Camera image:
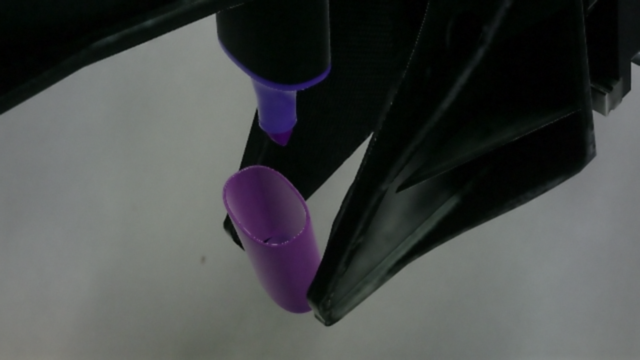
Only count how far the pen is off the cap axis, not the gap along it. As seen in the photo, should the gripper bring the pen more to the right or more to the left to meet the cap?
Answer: It should bring it more to the left.
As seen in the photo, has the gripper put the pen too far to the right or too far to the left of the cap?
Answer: It has put it too far to the right.
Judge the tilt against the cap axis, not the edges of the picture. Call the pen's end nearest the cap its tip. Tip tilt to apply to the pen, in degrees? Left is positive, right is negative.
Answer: -10°
